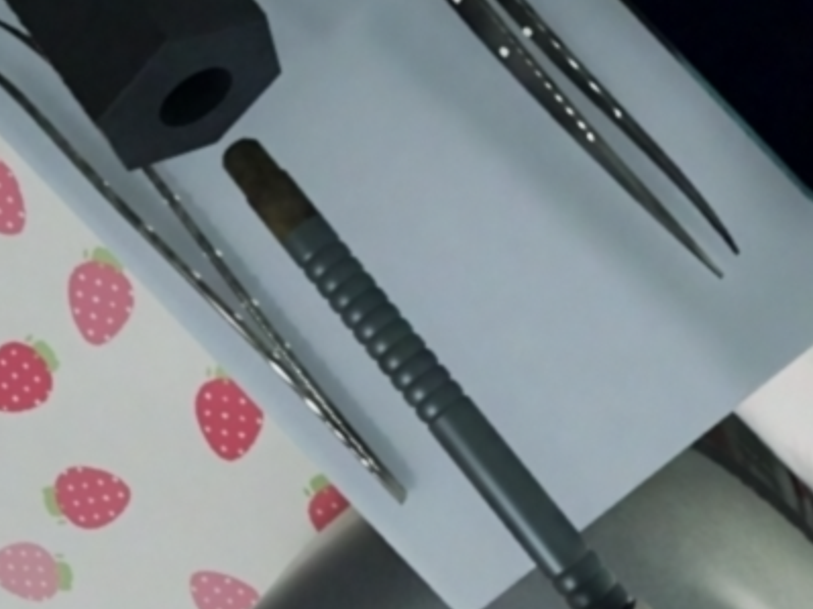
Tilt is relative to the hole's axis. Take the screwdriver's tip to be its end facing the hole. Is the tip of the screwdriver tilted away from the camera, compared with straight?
No
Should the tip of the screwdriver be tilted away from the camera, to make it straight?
Yes
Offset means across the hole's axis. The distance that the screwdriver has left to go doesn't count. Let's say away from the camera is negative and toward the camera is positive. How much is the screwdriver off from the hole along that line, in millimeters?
-7.7 mm
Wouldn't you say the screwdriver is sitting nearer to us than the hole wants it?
No
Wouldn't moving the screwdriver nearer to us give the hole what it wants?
Yes
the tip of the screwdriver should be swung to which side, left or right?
right
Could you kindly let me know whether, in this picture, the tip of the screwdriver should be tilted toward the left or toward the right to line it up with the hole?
The tip should be tilted toward the right.
